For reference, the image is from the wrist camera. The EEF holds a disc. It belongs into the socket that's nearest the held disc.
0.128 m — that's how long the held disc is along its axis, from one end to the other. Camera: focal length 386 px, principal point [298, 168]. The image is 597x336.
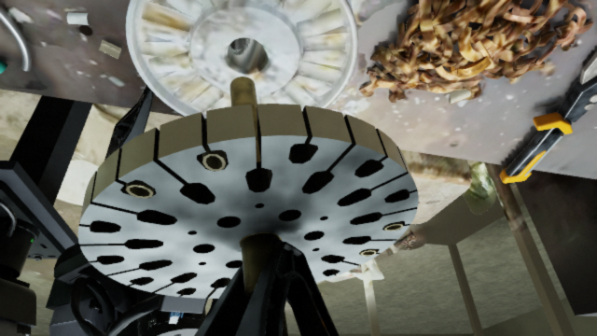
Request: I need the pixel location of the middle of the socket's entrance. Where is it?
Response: [246, 56]
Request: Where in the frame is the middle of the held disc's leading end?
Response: [242, 86]
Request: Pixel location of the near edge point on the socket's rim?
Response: [247, 38]
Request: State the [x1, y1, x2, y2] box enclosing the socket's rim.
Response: [224, 38, 267, 73]
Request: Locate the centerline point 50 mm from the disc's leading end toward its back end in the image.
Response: [251, 161]
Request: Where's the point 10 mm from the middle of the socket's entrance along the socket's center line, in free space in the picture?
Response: [245, 67]
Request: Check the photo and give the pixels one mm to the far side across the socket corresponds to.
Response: 1.4
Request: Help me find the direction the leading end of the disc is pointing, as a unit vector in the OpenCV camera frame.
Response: [-0.16, -0.80, 0.58]
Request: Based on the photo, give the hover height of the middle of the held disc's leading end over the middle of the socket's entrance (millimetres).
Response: 33.4 mm
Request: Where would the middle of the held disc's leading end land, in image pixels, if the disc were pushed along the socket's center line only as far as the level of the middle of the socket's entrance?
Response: [245, 46]
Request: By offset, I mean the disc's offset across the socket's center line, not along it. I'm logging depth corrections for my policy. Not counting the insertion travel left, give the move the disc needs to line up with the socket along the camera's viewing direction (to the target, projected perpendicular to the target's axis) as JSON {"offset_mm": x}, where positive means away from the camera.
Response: {"offset_mm": 7.0}
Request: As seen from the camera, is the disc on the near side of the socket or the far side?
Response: near
